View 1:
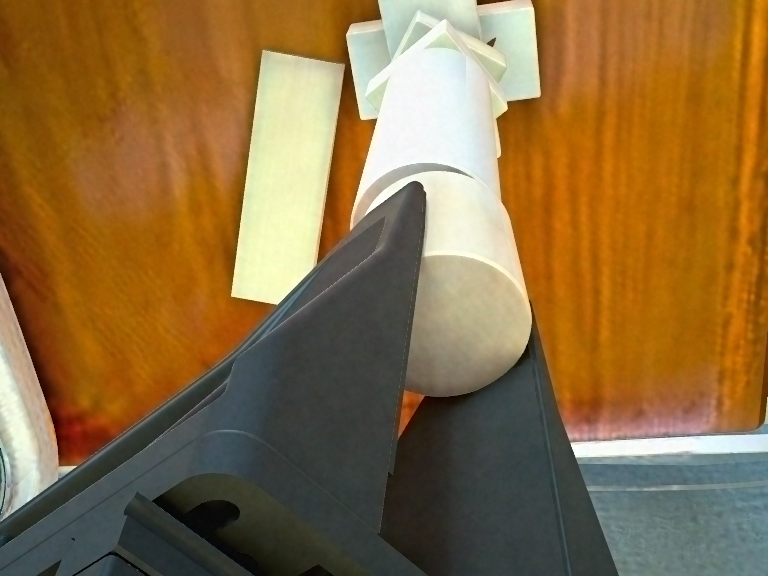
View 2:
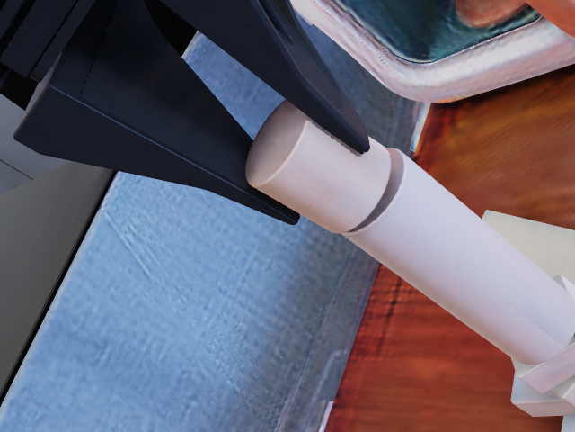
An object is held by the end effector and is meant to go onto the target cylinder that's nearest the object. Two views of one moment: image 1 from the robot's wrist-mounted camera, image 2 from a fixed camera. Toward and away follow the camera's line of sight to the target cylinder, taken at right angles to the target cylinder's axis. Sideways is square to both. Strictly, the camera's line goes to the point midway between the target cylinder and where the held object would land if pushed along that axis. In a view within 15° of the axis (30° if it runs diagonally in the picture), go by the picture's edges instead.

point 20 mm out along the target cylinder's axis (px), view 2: (318, 153)
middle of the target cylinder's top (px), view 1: (426, 232)
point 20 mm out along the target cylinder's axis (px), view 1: (423, 281)
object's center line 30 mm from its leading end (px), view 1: (443, 327)
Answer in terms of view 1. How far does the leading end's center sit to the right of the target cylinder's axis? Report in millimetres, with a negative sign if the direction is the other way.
1.8
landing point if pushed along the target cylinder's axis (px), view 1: (435, 232)
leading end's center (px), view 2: (357, 189)
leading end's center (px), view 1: (435, 238)
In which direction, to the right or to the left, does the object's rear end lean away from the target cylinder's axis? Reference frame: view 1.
right
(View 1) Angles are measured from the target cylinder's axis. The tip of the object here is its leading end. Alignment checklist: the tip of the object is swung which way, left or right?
left
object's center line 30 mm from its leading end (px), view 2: (276, 140)
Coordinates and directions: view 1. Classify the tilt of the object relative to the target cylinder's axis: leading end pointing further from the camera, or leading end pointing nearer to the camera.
nearer
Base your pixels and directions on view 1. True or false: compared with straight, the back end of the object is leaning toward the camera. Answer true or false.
false
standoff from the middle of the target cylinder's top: 2.9 mm
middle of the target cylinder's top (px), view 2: (366, 189)
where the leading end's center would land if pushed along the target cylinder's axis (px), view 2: (364, 194)
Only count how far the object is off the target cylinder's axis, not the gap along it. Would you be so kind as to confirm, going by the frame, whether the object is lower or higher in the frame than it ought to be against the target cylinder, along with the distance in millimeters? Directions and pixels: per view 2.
Lower, 1.6 mm
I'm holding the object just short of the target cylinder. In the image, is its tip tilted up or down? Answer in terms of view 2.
Up
